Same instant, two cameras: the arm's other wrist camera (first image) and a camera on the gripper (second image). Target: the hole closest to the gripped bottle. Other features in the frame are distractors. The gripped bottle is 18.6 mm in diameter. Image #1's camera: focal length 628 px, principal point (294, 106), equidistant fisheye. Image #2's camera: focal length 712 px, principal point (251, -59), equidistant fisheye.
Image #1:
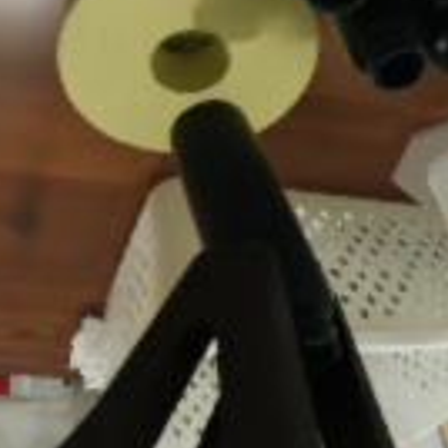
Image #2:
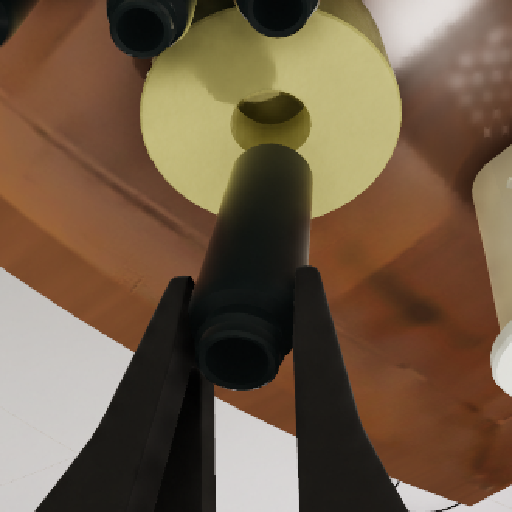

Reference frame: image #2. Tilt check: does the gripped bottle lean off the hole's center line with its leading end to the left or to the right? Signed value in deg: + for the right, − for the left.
5
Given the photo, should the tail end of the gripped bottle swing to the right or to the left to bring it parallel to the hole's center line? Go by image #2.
Right
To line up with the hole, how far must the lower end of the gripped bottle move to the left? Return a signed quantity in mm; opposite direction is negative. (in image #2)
0.2
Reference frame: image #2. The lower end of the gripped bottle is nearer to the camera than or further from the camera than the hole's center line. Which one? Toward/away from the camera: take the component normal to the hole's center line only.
Nearer
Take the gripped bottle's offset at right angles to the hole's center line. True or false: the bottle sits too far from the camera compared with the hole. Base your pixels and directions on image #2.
False
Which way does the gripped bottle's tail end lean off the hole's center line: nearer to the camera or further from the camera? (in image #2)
Nearer
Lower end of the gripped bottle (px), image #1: (208, 132)
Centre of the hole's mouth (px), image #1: (190, 62)
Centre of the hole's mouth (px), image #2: (270, 125)
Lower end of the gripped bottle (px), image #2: (271, 179)
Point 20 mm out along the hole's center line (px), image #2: (270, 169)
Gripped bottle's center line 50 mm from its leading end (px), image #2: (247, 310)
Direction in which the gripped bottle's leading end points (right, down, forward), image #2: [0.11, -0.13, 0.99]
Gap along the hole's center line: 26.7 mm
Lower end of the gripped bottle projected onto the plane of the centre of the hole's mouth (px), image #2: (271, 118)
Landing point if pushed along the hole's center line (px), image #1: (197, 60)
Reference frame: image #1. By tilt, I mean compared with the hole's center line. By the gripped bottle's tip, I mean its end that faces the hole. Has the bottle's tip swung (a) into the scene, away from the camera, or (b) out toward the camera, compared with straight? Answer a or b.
a
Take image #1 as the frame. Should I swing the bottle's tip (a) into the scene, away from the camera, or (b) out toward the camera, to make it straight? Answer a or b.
b
